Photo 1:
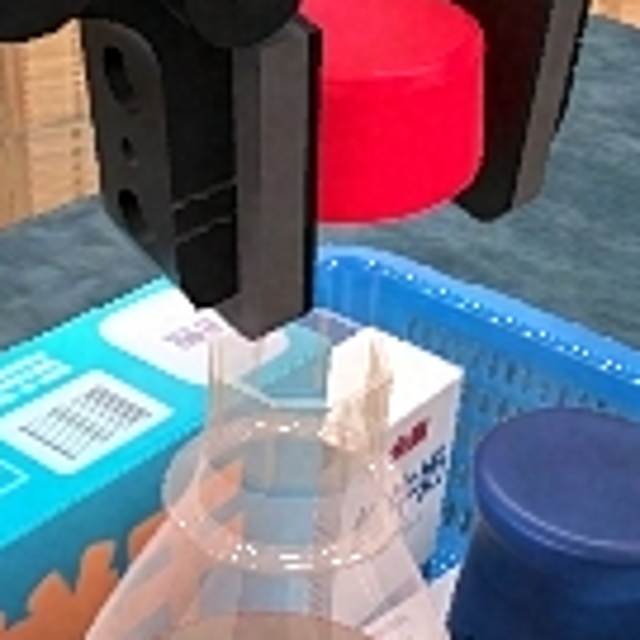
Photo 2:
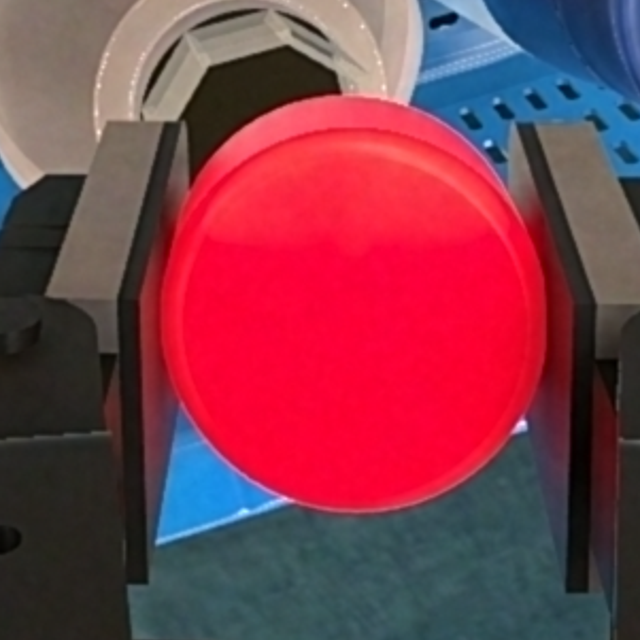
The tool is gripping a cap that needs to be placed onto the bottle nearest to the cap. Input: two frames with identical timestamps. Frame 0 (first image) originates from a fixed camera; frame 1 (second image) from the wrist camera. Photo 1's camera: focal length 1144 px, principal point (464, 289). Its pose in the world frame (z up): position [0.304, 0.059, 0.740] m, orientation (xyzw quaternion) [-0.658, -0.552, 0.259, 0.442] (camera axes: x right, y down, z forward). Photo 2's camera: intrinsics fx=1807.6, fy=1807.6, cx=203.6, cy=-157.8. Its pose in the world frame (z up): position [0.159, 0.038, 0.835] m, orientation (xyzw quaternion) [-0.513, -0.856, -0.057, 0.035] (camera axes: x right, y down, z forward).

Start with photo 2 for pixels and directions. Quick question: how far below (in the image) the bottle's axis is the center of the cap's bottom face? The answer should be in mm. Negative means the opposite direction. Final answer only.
3.6
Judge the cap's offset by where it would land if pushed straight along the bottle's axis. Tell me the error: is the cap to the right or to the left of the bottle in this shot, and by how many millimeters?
To the right, 2.0 millimeters
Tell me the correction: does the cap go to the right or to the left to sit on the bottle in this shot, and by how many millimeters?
To the left, 2.0 millimeters
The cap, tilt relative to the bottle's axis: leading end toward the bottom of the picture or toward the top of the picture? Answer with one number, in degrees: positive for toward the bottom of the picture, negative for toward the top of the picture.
1
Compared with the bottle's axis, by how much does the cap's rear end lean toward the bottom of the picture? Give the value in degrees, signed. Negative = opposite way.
-1
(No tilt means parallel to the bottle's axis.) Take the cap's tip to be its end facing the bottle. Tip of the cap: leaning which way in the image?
Right
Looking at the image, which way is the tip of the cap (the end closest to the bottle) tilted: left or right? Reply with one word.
right
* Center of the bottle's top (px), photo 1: (301, 354)
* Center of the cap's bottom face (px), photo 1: (352, 164)
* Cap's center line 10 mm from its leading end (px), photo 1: (349, 83)
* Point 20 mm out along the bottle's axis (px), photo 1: (314, 212)
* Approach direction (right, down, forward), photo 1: [-0.15, 0.87, 0.47]
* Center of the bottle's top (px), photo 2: (273, 149)
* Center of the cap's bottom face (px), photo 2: (346, 265)
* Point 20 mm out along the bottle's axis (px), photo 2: (308, 201)
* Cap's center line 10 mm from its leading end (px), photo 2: (351, 300)
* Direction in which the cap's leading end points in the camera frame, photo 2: [0.04, -0.04, 1.00]
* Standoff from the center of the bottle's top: 27.2 mm
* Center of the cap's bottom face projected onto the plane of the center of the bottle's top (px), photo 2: (292, 184)
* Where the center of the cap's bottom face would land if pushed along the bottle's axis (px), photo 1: (331, 363)
